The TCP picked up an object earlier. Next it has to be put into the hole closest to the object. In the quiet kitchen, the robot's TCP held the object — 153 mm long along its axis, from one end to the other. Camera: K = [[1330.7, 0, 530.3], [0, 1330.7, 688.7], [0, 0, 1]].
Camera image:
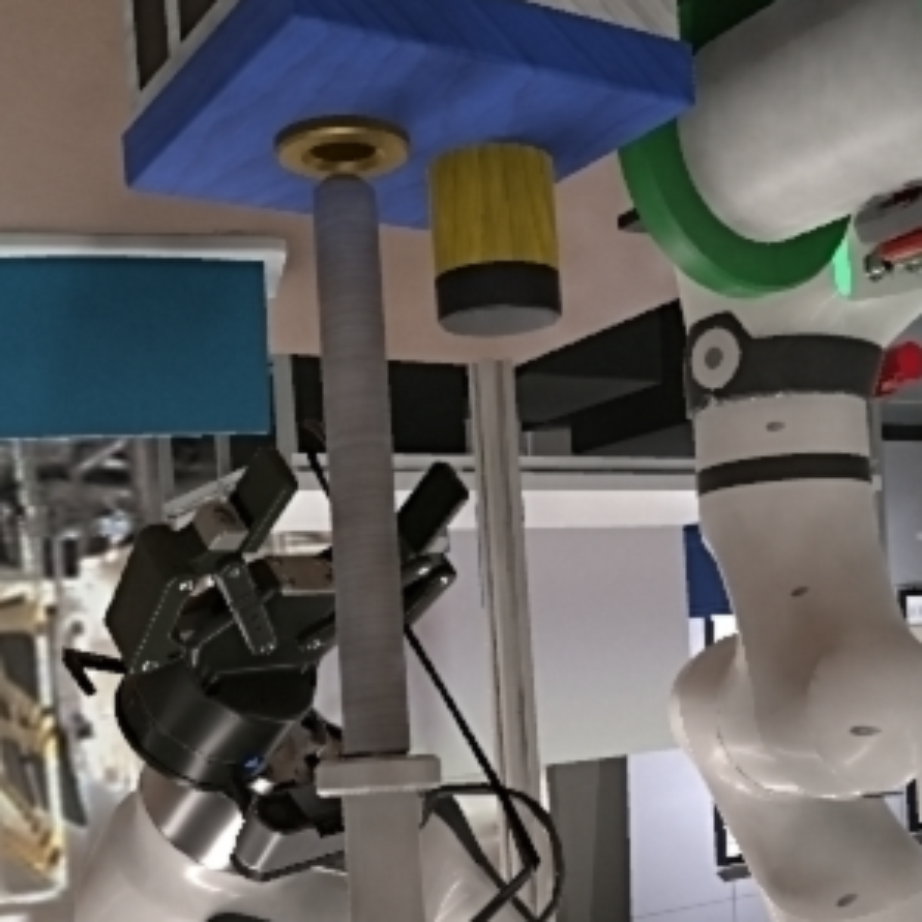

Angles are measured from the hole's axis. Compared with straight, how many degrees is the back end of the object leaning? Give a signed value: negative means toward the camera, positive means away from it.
-7°

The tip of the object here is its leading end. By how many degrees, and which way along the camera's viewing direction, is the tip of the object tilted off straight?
7° away from the camera

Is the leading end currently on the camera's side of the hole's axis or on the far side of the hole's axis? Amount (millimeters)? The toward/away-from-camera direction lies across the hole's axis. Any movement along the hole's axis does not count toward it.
Camera's side, 2.4 mm

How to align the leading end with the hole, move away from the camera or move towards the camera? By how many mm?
Away, 2.4 mm
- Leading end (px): (343, 180)
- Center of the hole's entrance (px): (343, 157)
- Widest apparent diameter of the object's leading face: 60 px
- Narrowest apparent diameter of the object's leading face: 28 px
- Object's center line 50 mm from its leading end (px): (367, 577)
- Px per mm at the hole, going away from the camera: 2.9
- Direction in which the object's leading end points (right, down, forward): [-0.07, -0.99, 0.08]
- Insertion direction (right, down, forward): [-0.07, -1.00, -0.04]
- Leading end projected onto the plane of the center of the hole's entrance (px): (341, 150)
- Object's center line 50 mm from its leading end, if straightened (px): (371, 582)
